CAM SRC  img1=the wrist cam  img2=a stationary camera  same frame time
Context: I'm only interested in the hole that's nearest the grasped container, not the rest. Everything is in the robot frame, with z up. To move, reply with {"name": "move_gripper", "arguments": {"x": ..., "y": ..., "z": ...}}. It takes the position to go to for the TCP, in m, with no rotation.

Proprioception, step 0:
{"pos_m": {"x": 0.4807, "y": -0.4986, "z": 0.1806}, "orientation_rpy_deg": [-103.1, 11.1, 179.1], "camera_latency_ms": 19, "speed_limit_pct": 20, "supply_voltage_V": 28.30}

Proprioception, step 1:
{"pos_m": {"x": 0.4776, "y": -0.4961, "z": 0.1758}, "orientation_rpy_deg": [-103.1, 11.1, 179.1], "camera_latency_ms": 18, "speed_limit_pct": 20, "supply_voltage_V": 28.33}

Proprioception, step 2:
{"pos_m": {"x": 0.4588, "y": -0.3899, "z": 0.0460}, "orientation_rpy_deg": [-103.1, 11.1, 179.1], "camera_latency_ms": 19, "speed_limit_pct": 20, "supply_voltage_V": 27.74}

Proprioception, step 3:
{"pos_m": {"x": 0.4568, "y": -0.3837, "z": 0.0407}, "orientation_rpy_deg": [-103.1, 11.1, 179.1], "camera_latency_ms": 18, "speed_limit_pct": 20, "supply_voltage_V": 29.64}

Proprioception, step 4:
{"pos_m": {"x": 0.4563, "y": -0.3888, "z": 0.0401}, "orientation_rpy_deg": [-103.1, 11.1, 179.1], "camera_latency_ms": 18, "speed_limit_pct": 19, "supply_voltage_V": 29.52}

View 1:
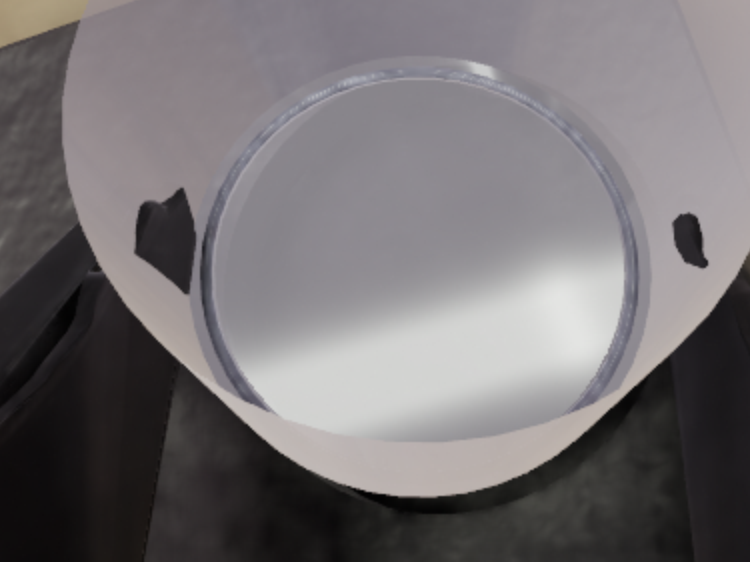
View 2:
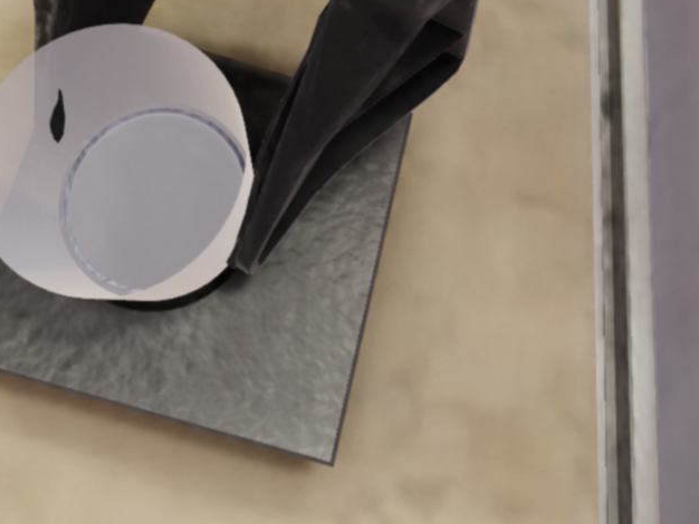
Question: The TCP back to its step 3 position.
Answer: {"name": "move_gripper", "arguments": {"x": 0.4568, "y": -0.3837, "z": 0.0407}}
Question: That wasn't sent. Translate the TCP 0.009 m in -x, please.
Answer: {"name": "move_gripper", "arguments": {"x": 0.4473, "y": -0.3888, "z": 0.0401}}
